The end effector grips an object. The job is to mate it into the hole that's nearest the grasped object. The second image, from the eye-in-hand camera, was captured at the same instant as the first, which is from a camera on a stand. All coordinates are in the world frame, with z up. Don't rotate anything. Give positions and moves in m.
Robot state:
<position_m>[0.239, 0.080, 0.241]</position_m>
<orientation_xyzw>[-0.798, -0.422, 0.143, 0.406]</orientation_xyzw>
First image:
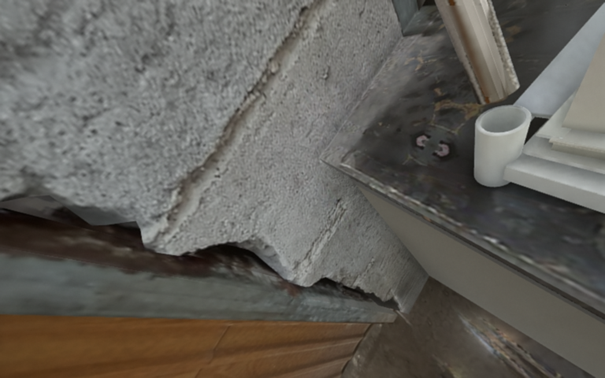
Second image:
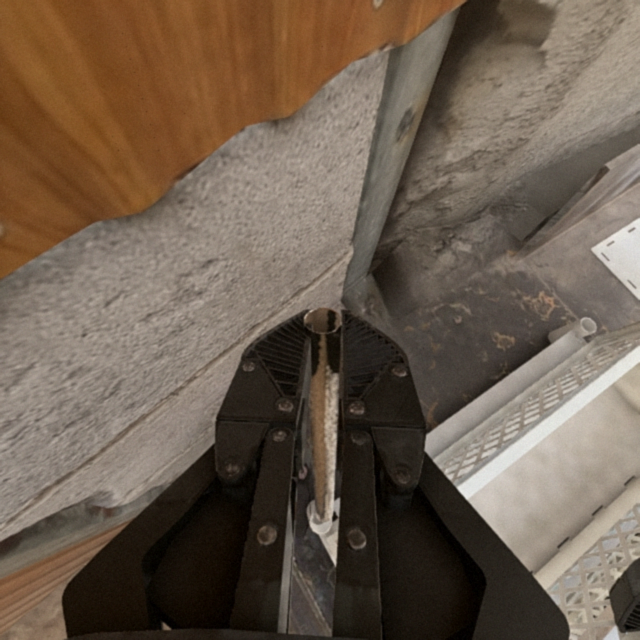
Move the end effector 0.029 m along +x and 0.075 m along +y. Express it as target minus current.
[0.029, 0.075, 0.000]
